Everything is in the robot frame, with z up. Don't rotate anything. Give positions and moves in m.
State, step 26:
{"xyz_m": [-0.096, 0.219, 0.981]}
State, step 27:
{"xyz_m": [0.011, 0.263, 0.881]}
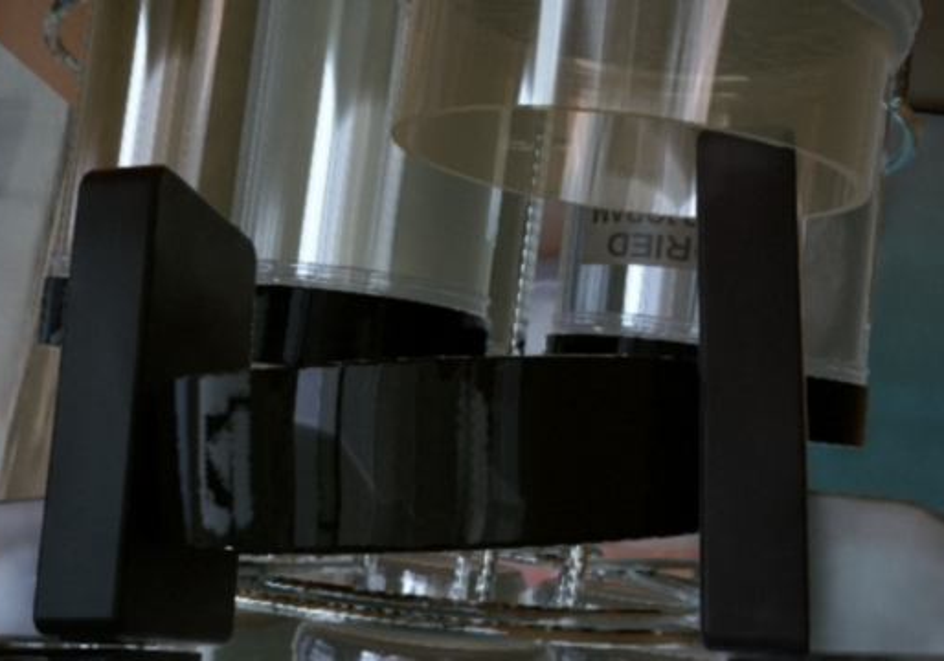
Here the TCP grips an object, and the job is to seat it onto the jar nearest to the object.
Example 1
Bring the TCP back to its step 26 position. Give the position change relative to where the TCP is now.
[-0.107, -0.044, 0.100]
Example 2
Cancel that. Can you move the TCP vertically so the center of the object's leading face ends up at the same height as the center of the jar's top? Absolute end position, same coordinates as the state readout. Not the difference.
[0.011, 0.263, 0.862]
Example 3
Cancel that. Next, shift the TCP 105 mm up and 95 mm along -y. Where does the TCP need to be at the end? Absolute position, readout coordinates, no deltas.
[0.011, 0.168, 0.986]
